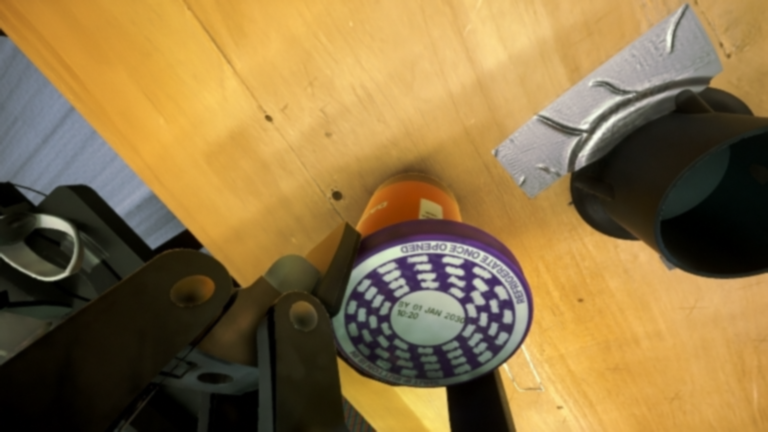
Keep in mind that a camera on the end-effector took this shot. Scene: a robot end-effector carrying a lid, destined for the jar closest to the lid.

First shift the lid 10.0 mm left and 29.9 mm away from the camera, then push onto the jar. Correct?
No. Swing the lid's tail end 7° left, pivoting on its leading end. Then make that move, and push it straight on.
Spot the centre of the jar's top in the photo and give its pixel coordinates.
(395, 340)
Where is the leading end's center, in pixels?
(425, 304)
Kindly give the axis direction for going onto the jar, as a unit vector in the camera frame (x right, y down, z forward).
[0.15, -0.43, 0.89]
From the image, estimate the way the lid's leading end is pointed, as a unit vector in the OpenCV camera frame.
[0.04, -0.44, 0.90]
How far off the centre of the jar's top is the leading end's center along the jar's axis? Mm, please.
9.1 mm
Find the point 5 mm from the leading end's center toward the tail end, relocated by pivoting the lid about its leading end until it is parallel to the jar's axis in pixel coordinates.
(425, 314)
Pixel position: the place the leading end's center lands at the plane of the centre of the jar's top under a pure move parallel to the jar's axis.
(426, 287)
